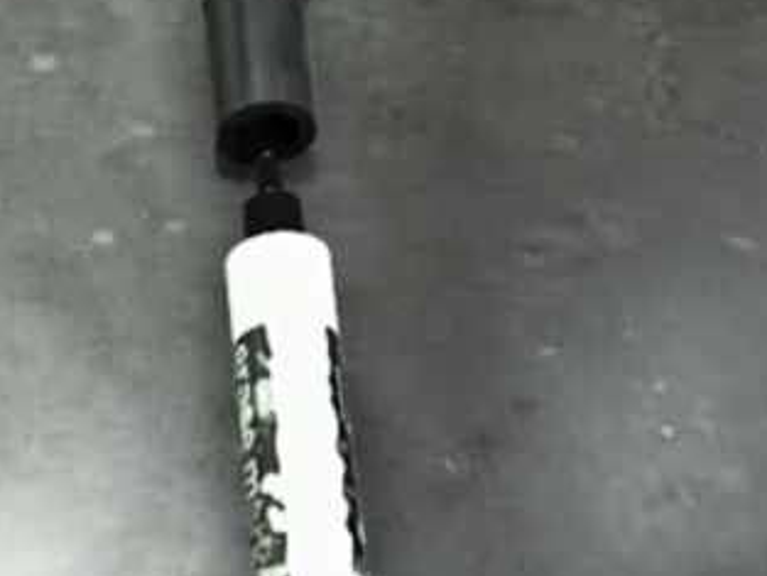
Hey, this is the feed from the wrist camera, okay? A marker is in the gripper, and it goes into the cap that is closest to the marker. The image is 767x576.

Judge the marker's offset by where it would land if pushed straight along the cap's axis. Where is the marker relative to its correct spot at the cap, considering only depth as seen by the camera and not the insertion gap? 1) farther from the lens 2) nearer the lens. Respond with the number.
1
